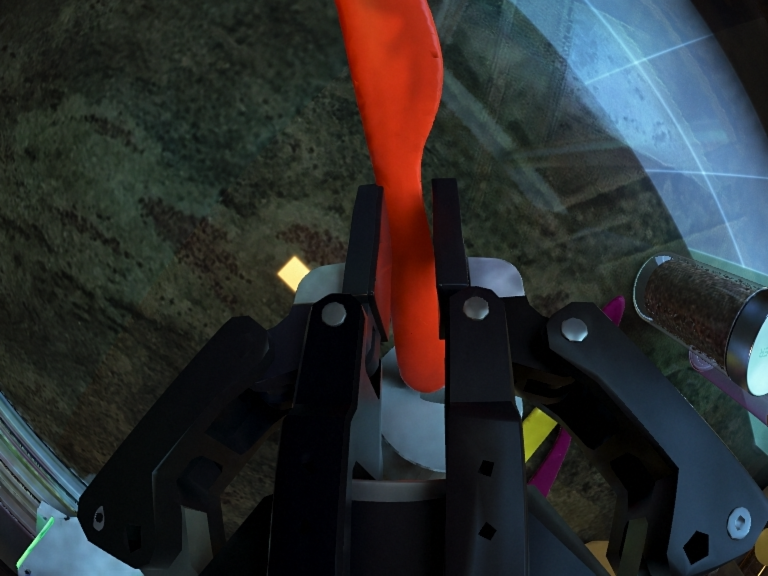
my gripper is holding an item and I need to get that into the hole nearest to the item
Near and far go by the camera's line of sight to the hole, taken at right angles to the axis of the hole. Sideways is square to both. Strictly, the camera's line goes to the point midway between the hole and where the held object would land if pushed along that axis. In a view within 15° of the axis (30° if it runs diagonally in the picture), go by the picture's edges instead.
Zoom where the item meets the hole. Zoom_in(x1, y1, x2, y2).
zoom_in(310, 210, 550, 450)
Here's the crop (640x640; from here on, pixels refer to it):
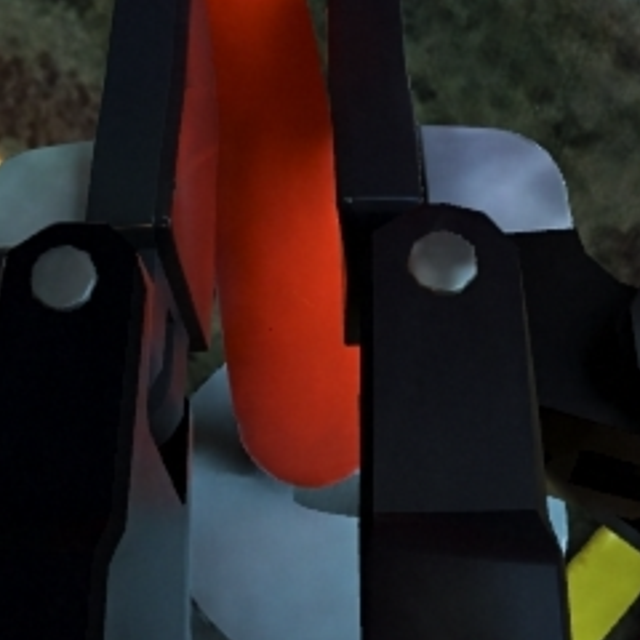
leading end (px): (315, 484)
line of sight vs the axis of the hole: 30.1 degrees
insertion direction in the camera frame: [-0.08, 0.67, 0.73]
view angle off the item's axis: 38.5 degrees
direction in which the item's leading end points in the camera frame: [0.15, 0.80, 0.58]
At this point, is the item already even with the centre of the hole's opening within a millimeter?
yes
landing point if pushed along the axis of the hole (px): (315, 485)
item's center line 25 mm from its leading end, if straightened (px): (349, 394)
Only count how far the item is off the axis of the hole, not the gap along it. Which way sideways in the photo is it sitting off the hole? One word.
left
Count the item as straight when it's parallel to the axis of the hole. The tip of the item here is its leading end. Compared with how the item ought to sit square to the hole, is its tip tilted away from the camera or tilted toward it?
Toward it
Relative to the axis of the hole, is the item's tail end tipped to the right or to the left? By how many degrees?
16.9 degrees left
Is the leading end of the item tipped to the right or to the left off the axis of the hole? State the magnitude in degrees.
16.9 degrees right
